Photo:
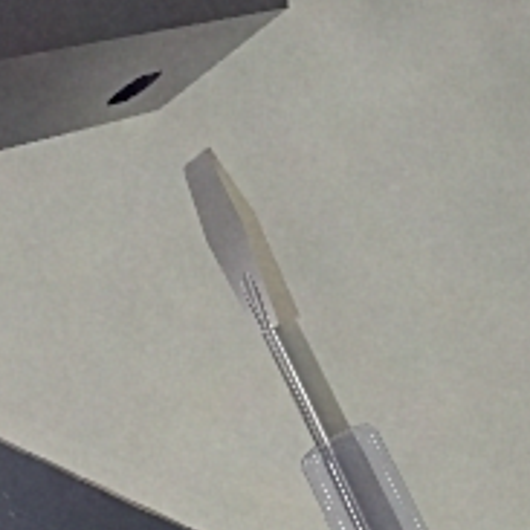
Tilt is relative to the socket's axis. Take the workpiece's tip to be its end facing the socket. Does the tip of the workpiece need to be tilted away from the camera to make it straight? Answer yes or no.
no
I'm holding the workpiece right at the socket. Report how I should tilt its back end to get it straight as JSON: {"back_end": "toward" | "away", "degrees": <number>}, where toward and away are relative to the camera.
{"back_end": "away", "degrees": 4.8}
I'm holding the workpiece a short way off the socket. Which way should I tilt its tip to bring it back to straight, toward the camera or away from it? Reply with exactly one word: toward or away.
toward
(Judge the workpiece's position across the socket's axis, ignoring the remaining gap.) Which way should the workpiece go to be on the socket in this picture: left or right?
left
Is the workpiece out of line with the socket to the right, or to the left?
right
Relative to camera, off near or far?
Far
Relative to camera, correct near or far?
Near
